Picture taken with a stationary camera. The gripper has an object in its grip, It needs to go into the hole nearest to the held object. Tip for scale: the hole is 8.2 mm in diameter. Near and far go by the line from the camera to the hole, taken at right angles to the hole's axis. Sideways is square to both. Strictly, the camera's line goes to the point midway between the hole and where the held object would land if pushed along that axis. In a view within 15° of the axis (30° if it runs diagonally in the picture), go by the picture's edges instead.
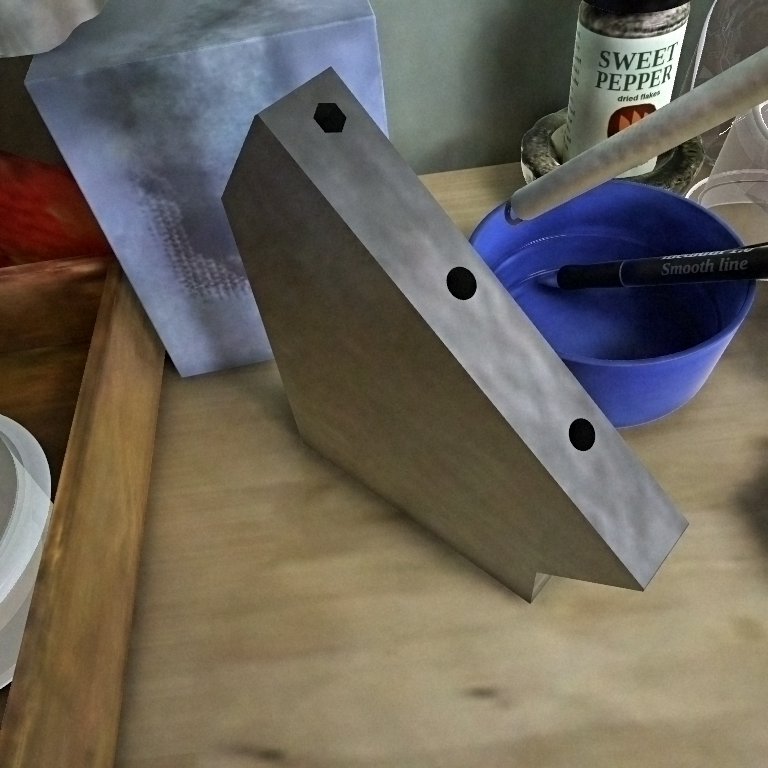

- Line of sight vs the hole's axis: 34°
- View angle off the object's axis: 45°

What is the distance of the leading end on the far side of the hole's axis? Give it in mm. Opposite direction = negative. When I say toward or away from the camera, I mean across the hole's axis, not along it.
-3

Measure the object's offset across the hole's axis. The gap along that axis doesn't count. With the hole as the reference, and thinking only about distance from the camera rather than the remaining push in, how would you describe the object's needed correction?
Further from the camera

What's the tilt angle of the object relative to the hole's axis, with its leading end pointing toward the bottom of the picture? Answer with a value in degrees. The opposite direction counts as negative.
-4
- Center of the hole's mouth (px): [461, 283]
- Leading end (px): [505, 215]
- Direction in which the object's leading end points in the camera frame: [-0.48, 0.13, 0.87]
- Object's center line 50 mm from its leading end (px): [755, 80]
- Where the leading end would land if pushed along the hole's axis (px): [435, 262]
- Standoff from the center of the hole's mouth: 29 mm

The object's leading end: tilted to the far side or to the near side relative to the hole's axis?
Near side

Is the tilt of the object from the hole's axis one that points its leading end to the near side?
Yes
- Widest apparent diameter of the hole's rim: 35 px
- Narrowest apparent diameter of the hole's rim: 29 px
